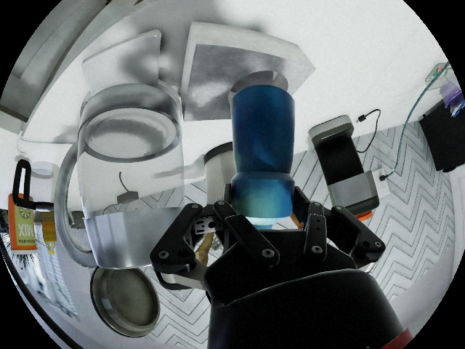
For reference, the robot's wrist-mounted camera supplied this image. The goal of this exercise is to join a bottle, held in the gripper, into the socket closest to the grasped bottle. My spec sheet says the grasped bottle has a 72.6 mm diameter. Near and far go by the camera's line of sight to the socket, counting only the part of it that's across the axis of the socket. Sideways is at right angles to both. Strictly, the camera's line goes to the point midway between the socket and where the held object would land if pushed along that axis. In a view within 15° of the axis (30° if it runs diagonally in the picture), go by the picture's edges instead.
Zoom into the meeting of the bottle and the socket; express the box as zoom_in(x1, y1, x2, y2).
zoom_in(190, 50, 410, 270)
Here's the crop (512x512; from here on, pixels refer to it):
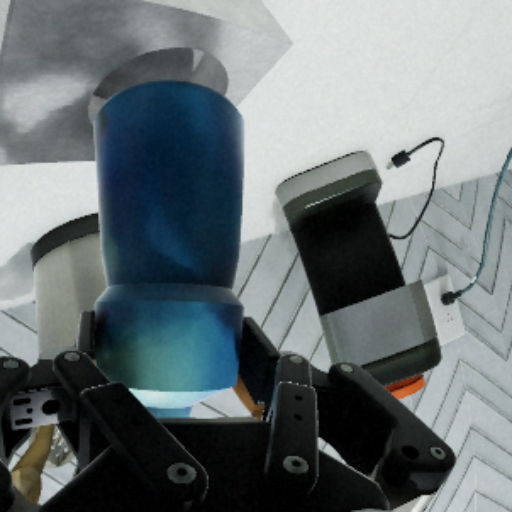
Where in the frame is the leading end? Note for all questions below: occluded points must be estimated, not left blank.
(169, 119)
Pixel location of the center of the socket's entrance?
(160, 100)
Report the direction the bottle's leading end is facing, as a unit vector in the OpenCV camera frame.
[0.04, -0.99, 0.09]
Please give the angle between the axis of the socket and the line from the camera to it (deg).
53°
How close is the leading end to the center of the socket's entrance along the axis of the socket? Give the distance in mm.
12 mm
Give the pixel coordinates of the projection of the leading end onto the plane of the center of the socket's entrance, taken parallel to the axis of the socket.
(161, 101)
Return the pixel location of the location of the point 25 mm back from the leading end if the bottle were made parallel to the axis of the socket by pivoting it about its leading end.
(186, 161)
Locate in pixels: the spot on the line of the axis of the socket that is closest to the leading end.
(168, 119)
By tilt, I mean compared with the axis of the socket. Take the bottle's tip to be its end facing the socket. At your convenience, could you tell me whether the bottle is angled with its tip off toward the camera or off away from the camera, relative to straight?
Toward
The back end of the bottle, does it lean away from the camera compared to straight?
Yes
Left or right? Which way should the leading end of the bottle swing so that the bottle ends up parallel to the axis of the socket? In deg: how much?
left, 18°
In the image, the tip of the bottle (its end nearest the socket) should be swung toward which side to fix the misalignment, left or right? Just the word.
left
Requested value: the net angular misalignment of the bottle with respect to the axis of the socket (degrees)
18°
